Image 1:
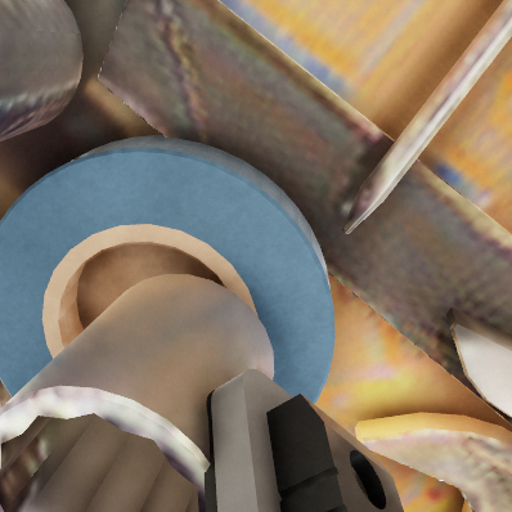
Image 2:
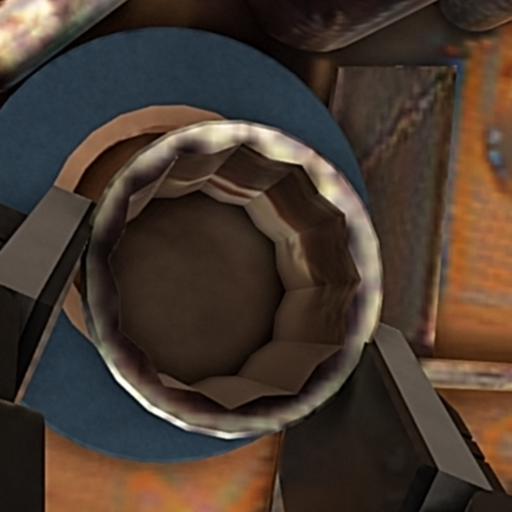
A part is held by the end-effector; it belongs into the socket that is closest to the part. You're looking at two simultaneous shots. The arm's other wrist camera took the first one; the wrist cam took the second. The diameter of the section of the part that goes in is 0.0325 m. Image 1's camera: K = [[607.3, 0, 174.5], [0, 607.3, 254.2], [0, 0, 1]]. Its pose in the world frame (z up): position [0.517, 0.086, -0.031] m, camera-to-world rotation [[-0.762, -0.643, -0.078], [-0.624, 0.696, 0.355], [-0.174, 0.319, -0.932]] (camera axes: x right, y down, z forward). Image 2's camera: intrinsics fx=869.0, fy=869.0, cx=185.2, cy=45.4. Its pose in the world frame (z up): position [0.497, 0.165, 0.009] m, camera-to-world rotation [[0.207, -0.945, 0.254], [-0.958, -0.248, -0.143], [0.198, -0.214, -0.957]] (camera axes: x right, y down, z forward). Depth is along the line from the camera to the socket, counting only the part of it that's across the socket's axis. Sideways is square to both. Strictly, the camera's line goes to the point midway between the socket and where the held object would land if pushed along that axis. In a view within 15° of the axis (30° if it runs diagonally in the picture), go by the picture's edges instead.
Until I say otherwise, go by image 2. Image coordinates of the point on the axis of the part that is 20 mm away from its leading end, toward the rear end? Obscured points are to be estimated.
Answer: (206, 280)

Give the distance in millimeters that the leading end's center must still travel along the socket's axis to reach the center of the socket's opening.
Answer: 3.8 mm

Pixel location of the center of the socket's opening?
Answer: (174, 233)

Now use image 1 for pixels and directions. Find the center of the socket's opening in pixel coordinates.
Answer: (147, 330)

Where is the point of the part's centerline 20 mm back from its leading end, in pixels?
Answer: (149, 419)

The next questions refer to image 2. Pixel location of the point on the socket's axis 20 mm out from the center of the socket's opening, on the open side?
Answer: (200, 232)

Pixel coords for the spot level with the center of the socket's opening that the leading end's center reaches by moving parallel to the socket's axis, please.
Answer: (180, 286)

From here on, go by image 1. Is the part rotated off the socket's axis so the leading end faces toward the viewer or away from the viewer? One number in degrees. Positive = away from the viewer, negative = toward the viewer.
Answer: -3

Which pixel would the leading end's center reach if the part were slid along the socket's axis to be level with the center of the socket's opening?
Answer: (188, 347)

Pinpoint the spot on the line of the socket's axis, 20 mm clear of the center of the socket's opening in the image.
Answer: (120, 386)

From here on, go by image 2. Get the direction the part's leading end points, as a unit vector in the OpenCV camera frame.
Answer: [-0.14, 0.31, 0.94]

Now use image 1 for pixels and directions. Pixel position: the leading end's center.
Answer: (185, 357)

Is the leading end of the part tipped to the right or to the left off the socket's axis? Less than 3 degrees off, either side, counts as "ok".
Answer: Right

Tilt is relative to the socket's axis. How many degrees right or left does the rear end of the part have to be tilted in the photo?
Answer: 6° right.

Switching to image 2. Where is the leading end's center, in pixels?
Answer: (185, 287)
